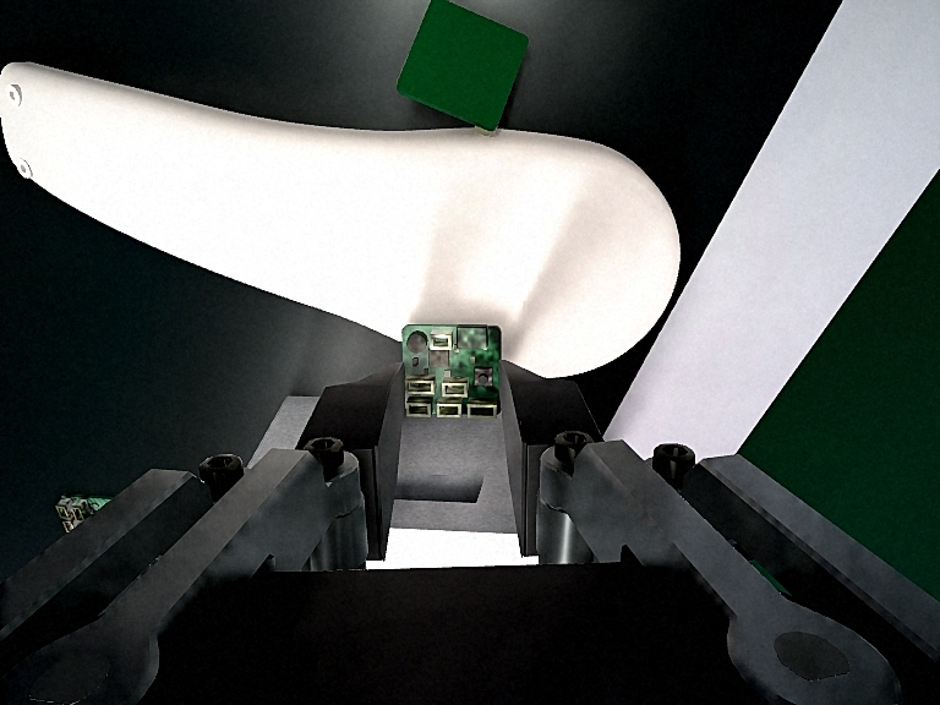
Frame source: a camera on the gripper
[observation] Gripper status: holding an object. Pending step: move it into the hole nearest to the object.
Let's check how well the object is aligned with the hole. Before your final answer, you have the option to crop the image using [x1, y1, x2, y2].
[300, 200, 610, 510]
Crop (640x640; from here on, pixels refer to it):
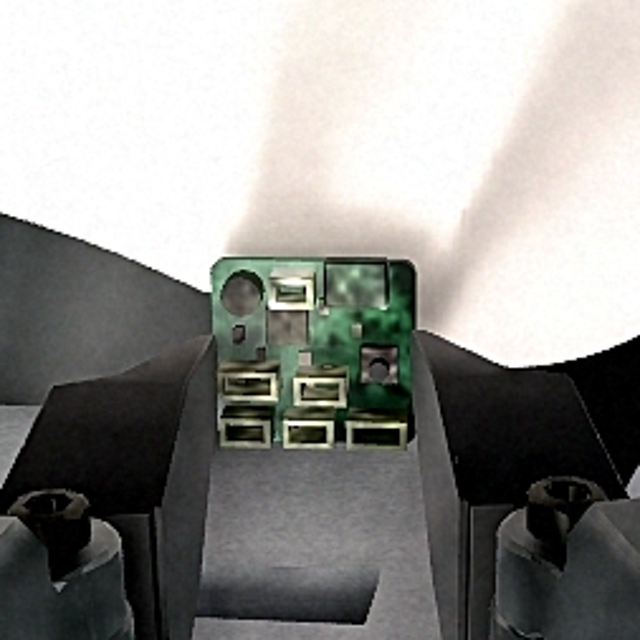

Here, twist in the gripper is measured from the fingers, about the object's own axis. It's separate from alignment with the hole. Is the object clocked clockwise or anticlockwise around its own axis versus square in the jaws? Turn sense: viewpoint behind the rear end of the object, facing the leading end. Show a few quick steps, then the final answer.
Across its leading end, its midline runs from (217, 444) to (415, 449)
Square in the fingers, that would run from (215, 449) to (415, 444)
So it's rolled about 7° clockwise
Answer: clockwise

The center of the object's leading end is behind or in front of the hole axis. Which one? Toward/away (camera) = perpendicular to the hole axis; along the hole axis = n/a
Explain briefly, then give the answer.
Leading end at (315, 446), hole at (266, 592)
Gap along the axis ≈ 21.4 mm
Pushed straight in, it lands at (322, 577)
Its miss has a component of 10.3 px away from the viewer
Scale that way ≈ 5.43 px/mm
Offset = 10.3 / 5.43 = 1.9 mm
Answer: behind

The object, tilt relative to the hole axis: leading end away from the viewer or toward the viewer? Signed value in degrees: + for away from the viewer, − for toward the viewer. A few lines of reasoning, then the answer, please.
If it were straight, the object would be seen about 53° from end-on
It's seen about 65° from end-on
Its rear end leans 65 - 53 = 12° away from the viewer, so its leading end points toward the viewer
Answer: -12

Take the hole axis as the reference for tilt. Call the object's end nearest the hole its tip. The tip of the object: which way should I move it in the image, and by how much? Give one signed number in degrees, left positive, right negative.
-2°

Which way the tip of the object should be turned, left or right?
It should be turned to the right.

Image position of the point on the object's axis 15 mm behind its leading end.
(312, 329)

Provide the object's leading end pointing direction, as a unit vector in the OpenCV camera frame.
[0.01, 0.94, 0.33]

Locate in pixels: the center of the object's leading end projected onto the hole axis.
(255, 460)

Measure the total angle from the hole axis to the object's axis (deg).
13
